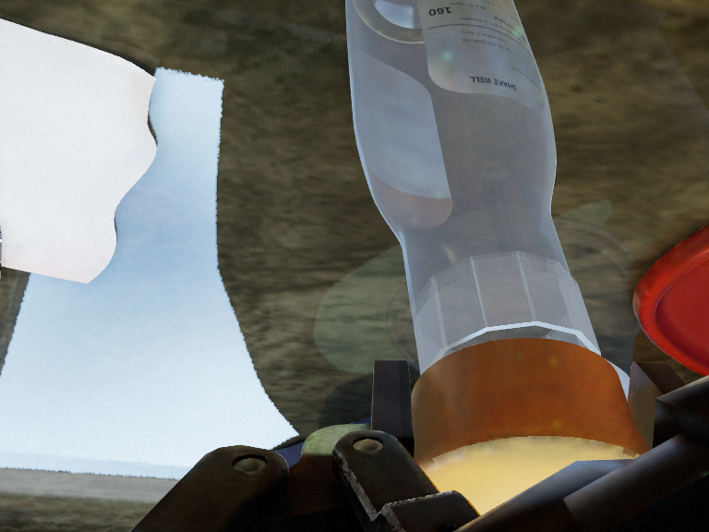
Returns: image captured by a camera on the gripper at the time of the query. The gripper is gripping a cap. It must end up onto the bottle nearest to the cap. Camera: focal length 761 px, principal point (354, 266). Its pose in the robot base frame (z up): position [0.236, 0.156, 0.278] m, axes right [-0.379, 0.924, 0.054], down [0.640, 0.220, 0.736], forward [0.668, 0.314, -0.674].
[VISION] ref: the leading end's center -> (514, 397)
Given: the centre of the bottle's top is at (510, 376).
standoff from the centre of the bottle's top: 6.3 mm
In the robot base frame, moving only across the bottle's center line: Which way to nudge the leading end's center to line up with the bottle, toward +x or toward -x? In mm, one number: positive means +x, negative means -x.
1.2
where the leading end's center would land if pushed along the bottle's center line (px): (508, 372)
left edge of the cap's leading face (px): (412, 409)
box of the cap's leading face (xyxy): [411, 337, 620, 445]
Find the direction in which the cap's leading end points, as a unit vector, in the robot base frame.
[-0.06, 0.06, -1.00]
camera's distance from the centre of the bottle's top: 17.8 cm
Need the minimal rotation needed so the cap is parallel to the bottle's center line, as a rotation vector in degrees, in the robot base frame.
[-4, -3, 0]
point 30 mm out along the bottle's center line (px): (539, 502)
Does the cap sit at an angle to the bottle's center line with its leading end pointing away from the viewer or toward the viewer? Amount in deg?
0 degrees
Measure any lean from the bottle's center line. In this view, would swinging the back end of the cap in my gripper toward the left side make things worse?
Yes
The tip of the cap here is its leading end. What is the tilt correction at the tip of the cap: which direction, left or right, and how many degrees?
Left, 5°
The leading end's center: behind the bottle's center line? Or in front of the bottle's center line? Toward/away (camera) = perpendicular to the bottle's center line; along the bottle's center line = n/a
in front
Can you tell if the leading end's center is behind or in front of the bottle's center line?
in front
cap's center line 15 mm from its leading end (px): (522, 460)
